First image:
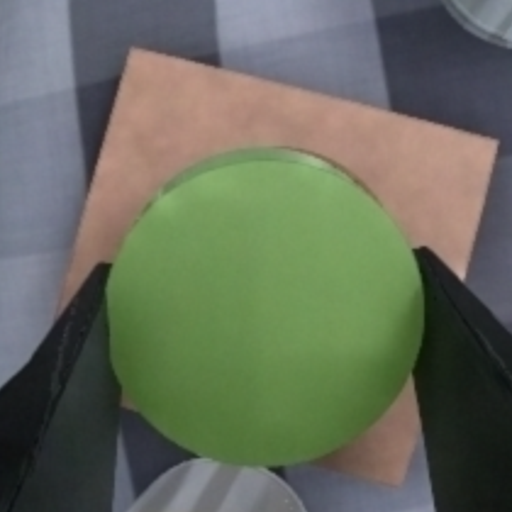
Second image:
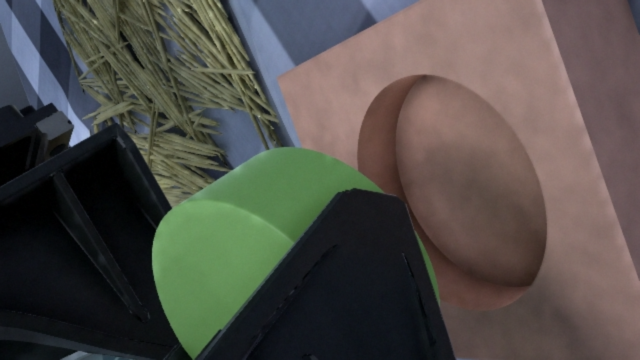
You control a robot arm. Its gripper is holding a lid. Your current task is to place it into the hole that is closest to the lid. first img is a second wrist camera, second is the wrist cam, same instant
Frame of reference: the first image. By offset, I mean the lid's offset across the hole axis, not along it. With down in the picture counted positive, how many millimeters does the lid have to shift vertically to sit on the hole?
-2.2 mm
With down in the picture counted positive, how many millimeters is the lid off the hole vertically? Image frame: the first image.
2.2 mm
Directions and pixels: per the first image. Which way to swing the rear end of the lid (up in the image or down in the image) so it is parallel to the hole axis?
up
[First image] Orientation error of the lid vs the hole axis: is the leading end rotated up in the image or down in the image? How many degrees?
12° up
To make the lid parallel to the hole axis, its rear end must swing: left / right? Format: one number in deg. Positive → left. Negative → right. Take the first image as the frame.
+7
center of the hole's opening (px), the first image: (275, 270)
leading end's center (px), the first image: (260, 287)
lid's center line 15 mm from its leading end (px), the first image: (263, 310)
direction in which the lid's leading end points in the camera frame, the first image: [0.06, -0.10, 0.99]
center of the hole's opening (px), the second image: (441, 195)
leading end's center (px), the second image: (325, 264)
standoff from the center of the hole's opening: 34.2 mm
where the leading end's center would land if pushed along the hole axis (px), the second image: (445, 205)
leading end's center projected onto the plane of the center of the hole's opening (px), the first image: (274, 280)
